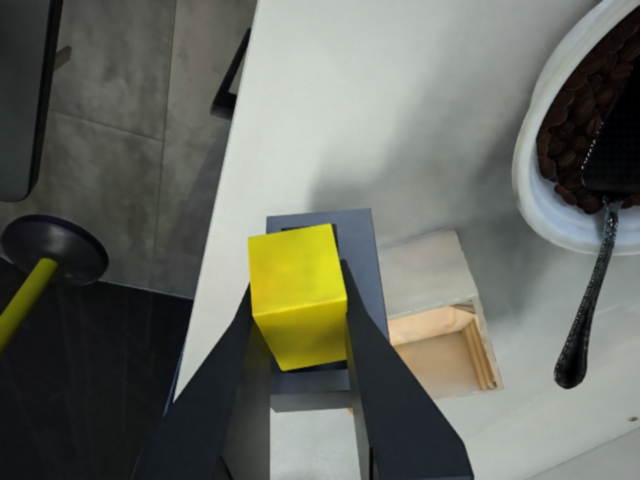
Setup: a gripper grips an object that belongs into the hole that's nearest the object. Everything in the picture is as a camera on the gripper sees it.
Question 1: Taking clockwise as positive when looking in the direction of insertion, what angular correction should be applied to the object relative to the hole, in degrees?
6°
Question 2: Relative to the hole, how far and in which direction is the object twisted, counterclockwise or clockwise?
It's twisted 6° counterclockwise.
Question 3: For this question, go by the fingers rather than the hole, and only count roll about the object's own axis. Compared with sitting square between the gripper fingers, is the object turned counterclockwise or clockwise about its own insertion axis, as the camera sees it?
Counterclockwise
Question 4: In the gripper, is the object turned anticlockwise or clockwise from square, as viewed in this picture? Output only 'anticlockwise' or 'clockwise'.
anticlockwise
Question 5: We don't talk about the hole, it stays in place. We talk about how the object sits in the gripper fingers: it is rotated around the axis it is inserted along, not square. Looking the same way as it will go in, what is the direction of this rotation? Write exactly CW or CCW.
CCW
